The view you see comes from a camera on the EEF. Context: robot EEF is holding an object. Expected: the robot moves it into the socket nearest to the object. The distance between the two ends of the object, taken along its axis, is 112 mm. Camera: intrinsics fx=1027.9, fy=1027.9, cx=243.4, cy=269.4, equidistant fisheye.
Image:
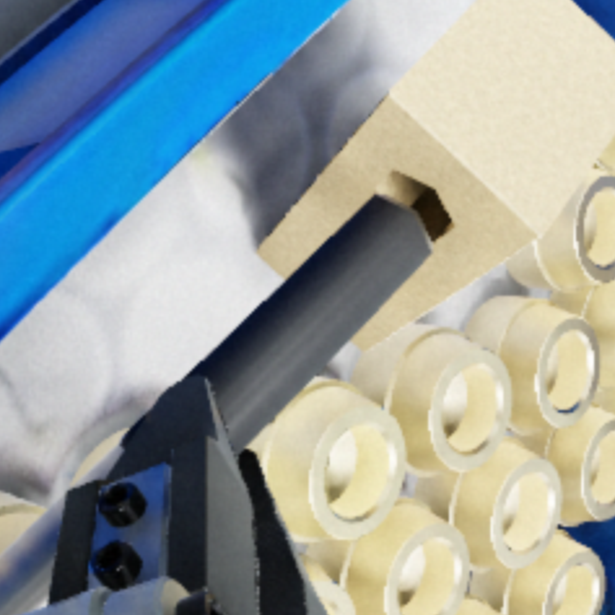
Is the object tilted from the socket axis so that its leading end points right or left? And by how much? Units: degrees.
Right, 4 degrees

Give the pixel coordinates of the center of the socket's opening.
(414, 206)

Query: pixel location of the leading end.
(400, 225)

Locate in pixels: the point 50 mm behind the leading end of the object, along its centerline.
(214, 411)

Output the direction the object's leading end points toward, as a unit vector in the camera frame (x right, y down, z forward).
[0.66, -0.62, 0.42]

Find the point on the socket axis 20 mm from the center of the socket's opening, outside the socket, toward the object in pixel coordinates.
(353, 278)

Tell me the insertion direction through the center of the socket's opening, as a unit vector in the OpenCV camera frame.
[0.62, -0.67, 0.41]

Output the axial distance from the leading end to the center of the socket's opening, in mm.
6.1 mm
